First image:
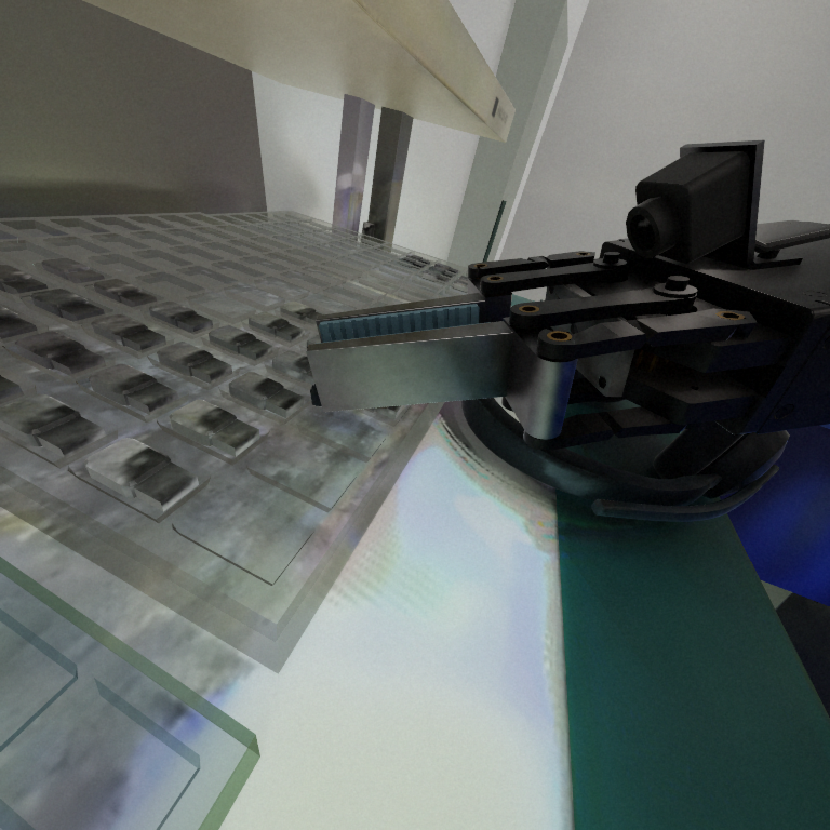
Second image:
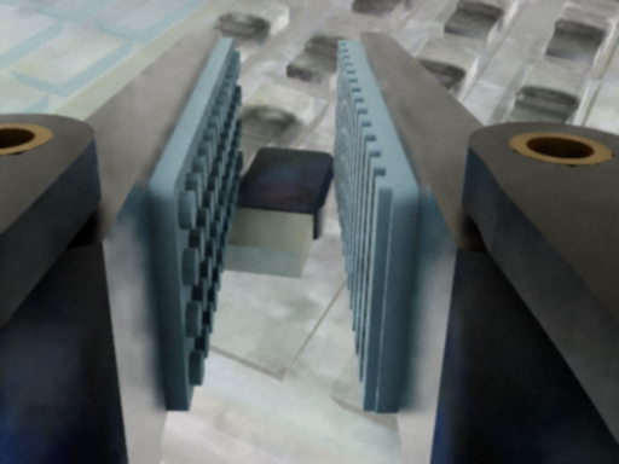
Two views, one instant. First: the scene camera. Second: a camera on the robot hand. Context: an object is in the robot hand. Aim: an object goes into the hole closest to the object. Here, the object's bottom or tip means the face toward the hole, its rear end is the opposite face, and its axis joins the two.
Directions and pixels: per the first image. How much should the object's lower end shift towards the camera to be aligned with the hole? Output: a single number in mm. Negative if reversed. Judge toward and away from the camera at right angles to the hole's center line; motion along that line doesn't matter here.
0
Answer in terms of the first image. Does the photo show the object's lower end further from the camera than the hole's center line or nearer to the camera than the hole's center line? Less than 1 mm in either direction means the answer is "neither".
neither
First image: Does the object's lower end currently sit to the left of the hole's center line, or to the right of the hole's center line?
right
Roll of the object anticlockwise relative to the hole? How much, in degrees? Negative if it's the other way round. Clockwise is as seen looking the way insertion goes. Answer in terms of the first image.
+17
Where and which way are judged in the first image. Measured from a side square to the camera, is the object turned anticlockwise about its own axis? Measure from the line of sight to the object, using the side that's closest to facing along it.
no
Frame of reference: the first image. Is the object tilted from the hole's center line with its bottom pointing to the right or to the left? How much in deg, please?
10° right
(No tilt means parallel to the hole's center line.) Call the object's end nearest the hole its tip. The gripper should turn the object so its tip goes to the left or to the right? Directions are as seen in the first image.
So the tip goes to the left.
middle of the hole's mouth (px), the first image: (344, 427)
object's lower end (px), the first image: (352, 399)
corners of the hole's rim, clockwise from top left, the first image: (293, 423), (321, 400), (391, 430), (370, 458)
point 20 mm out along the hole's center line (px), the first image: (349, 386)
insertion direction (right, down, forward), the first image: [-0.22, 0.78, 0.58]
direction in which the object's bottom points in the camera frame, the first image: [-0.05, 0.80, 0.60]
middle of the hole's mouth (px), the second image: (281, 280)
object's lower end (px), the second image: (280, 227)
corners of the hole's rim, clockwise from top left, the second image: (280, 205), (373, 236), (283, 375), (177, 329)
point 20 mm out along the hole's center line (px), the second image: (277, 191)
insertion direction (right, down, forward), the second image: [0.01, 0.73, 0.68]
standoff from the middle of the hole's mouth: 14 mm
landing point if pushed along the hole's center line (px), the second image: (283, 287)
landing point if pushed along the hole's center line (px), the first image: (348, 427)
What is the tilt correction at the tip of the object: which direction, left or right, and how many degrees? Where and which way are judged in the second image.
Right, 2°
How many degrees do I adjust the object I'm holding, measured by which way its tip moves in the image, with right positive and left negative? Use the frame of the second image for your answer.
2°
